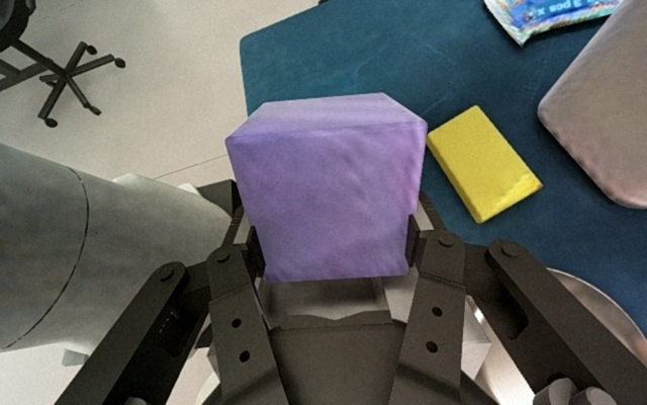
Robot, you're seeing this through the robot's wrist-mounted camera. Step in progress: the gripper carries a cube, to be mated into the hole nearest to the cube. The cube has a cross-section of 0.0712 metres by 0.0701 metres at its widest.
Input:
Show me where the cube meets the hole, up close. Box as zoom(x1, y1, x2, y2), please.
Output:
zoom(240, 60, 570, 390)
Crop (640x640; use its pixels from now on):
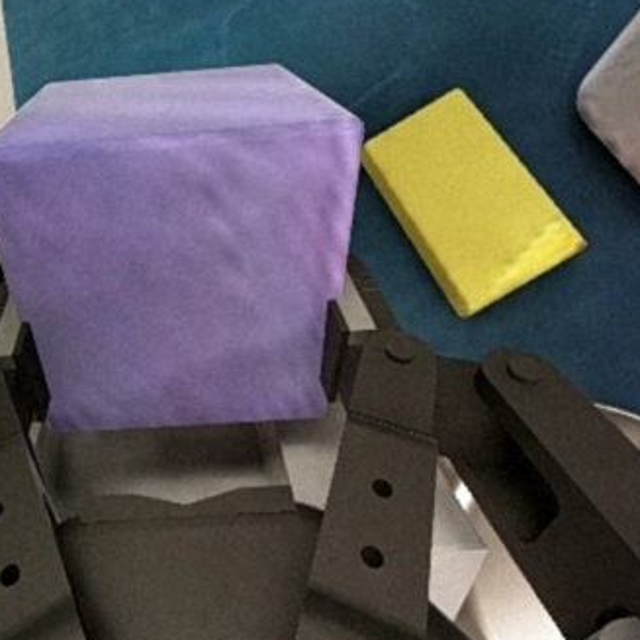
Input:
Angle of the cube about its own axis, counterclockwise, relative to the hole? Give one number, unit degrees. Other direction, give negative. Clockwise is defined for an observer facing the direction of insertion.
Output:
-1
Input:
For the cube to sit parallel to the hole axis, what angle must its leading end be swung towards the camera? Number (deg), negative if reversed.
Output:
1
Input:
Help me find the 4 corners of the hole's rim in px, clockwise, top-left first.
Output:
(63, 339), (247, 329), (295, 498), (16, 511)
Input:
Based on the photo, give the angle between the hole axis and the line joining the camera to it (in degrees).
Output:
46
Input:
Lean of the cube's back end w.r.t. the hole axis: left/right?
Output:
Left
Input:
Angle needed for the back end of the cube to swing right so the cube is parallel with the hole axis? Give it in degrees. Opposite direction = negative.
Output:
2
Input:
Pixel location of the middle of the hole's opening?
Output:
(155, 402)
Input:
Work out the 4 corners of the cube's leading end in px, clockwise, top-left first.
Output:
(85, 286), (270, 273), (326, 420), (47, 436)
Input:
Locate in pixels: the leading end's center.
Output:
(180, 339)
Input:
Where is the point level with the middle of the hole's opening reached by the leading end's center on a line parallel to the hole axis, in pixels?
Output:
(182, 386)
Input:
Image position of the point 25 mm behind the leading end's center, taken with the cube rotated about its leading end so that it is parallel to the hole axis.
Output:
(177, 269)
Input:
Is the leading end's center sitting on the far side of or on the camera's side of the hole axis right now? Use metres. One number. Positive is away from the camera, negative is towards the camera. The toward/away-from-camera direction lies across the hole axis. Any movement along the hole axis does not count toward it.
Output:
0.0067
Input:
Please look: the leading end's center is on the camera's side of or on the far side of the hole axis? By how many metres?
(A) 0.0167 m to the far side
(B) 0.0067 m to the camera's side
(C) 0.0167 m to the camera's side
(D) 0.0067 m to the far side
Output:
D
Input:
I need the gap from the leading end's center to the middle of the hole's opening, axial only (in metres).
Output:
0.0194
